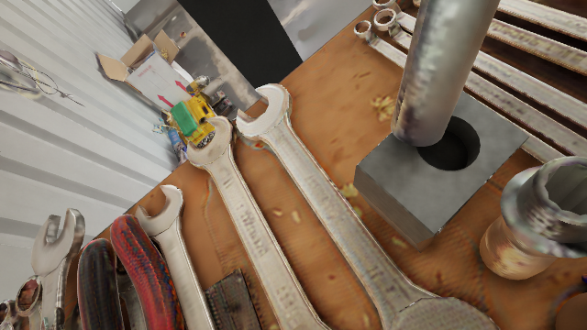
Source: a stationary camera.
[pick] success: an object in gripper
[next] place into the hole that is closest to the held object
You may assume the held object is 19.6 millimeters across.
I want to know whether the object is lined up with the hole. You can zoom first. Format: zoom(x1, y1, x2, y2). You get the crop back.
zoom(280, 0, 560, 280)
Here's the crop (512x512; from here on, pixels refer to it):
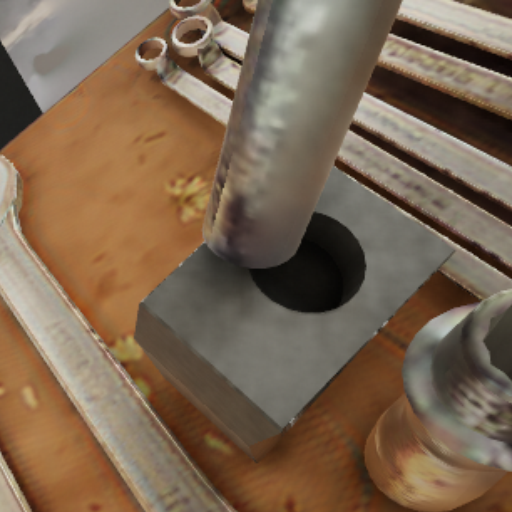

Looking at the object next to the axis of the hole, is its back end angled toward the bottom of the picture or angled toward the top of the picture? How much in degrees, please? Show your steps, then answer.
Leading end at [249, 233]
30 mm back along its center line: [291, 108]
If it were straight, that would be at [293, 150]
The difference has a component of 47.5 px toward the top of the picture
At about 5.14 px/mm, that's 47.5 / 5.14 = 9.2 mm
Its back end leans asin(9.2 / 30) = 18° that way, so its leading end points toward the bottom of the picture
So: up, 18 deg

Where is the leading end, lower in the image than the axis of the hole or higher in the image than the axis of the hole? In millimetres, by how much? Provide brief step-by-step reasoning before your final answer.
Leading end at [249, 233], hole at [305, 260]
Gap along the axis ≈ 3.4 mm
Pushed straight in, it lands at [246, 240]
Its miss has a component of 23.0 px toward the top of the picture
Scale that way ≈ 4.3 px/mm
Offset = 23.0 / 4.3 = 5.3 mm
So: higher, 5.3 mm

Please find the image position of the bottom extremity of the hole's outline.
[315, 313]

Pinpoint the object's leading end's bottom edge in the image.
[260, 268]

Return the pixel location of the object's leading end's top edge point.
[240, 201]

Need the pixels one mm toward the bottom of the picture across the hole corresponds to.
4.4

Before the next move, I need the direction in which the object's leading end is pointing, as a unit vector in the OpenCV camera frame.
[0.08, 0.61, 0.79]
